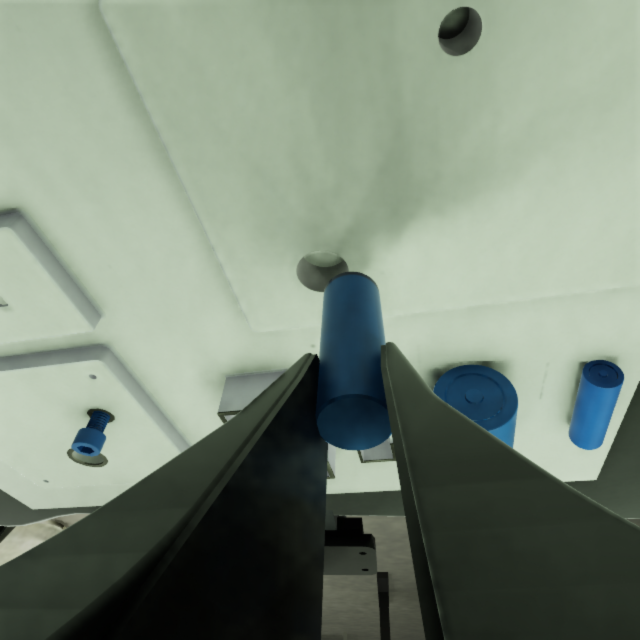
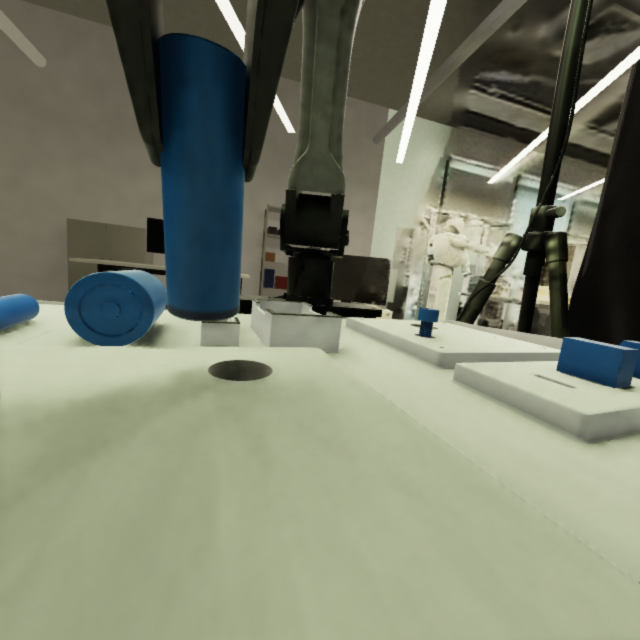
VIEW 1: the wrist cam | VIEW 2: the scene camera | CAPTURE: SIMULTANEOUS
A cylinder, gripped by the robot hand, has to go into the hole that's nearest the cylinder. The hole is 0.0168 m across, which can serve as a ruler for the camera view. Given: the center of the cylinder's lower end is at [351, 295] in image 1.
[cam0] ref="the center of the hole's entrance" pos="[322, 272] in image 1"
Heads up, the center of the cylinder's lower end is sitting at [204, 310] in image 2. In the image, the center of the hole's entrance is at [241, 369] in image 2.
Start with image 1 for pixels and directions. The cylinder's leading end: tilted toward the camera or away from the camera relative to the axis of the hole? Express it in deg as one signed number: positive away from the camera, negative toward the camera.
10

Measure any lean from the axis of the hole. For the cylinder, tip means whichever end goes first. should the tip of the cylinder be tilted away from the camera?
no

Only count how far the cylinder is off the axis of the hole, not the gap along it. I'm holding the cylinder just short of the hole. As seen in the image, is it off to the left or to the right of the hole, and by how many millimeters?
To the right, 9 mm

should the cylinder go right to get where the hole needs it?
no

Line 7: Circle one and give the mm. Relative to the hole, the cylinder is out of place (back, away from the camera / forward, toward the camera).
Forward, toward the camera, 5 mm

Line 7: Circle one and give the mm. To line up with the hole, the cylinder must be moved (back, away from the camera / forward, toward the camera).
Back, away from the camera, 5 mm
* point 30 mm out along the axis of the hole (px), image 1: [317, 341]
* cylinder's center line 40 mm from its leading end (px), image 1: [352, 391]
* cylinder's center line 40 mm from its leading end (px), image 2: [205, 119]
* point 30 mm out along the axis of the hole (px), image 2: [248, 257]
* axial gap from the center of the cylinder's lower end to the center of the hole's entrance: 16 mm
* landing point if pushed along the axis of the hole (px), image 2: [202, 373]
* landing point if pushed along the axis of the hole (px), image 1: [351, 261]

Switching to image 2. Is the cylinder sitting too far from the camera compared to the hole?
No

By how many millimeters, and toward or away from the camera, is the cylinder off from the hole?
3 mm toward the camera.

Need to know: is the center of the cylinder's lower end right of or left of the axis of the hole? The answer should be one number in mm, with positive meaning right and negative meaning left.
-10

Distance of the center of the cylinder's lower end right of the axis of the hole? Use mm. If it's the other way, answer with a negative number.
-10
